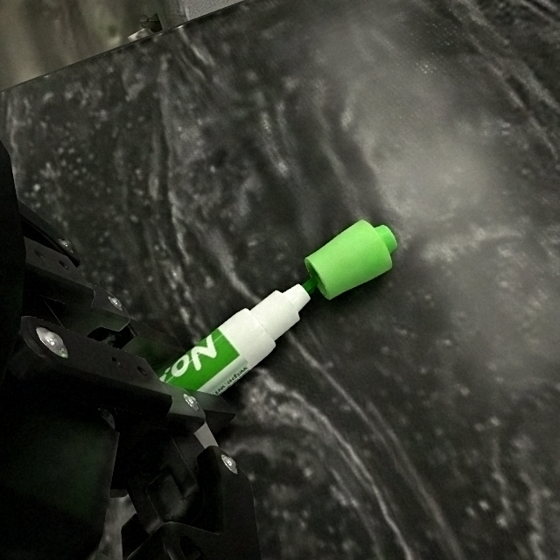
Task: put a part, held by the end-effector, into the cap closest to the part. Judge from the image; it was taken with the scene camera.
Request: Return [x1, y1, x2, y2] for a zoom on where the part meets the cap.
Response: [210, 220, 350, 360]
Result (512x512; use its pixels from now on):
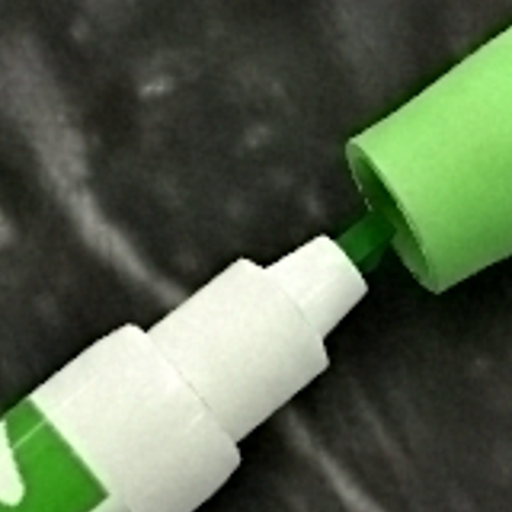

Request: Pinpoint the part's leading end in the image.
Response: (387, 224)

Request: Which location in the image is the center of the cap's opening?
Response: (391, 218)

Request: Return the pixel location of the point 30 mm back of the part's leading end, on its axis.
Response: (122, 439)

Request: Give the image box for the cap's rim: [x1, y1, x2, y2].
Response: [352, 155, 429, 281]

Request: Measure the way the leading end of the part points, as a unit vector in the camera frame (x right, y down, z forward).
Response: [0.77, -0.62, 0.17]

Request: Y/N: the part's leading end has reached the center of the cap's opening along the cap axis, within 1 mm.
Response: Yes

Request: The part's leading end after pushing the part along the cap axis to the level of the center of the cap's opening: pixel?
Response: (391, 221)

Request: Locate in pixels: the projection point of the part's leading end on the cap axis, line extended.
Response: (386, 221)

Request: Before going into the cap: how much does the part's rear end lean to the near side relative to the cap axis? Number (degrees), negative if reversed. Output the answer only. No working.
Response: 2.8

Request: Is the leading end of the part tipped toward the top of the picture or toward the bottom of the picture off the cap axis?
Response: Up

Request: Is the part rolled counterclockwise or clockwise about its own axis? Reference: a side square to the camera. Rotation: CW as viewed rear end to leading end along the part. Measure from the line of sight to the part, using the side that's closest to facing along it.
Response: Counterclockwise
